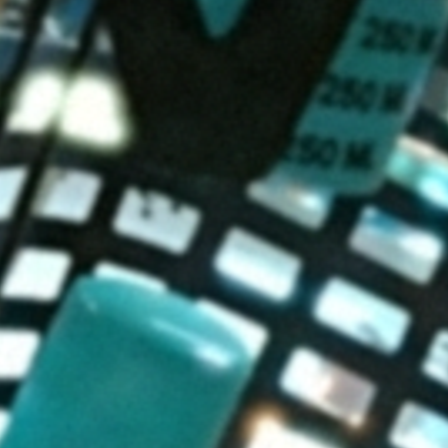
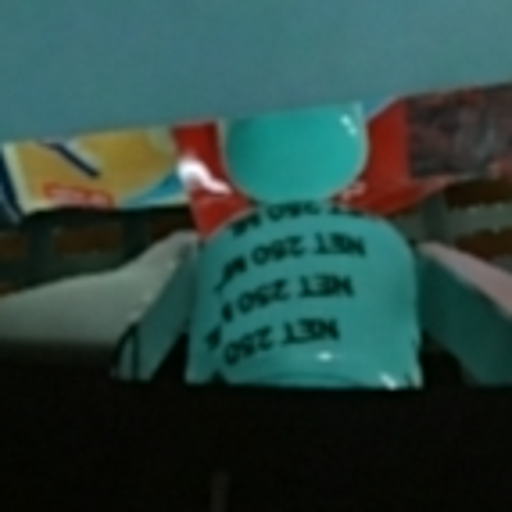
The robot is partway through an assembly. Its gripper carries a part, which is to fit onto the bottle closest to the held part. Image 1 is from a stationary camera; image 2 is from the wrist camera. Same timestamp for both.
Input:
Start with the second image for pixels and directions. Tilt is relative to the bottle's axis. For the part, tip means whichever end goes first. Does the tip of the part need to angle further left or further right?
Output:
Further left
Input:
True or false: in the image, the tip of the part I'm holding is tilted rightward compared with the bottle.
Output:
True
